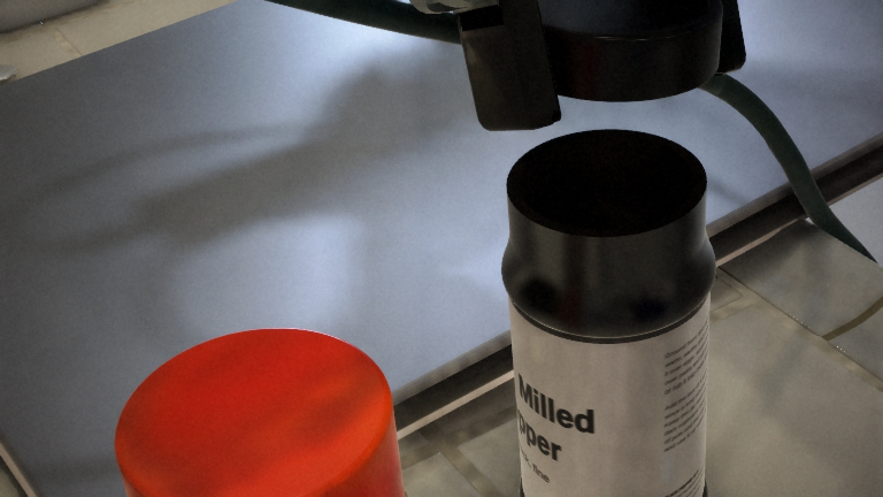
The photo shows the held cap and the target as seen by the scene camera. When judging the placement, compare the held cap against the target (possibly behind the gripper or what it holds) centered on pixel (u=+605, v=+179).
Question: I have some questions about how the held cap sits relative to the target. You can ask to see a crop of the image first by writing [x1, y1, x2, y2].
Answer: [450, 0, 820, 370]
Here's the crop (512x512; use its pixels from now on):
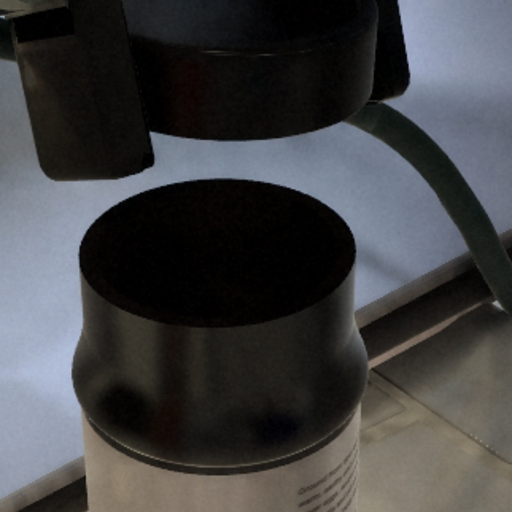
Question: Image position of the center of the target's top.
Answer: (216, 248)
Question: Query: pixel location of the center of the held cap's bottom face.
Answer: (225, 84)
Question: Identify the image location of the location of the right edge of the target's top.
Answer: (357, 245)
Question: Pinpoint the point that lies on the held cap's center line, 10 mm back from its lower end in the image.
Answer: (227, 23)
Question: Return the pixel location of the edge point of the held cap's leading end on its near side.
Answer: (227, 142)
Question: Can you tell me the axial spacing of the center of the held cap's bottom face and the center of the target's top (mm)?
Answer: 10 mm
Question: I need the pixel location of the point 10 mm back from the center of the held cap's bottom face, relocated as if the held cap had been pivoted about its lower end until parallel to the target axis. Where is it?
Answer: (224, 25)
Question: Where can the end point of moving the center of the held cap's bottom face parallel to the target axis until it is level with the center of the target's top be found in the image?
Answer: (226, 138)
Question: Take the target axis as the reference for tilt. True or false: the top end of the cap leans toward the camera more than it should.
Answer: False
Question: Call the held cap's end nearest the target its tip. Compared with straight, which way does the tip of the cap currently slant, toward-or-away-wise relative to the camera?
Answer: Toward the camera
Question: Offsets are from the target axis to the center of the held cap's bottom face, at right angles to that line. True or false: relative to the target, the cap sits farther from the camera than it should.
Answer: True
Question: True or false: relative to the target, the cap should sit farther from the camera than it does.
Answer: False
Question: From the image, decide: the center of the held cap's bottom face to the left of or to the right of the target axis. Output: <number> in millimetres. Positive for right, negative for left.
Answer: +2
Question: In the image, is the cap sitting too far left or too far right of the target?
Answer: Right
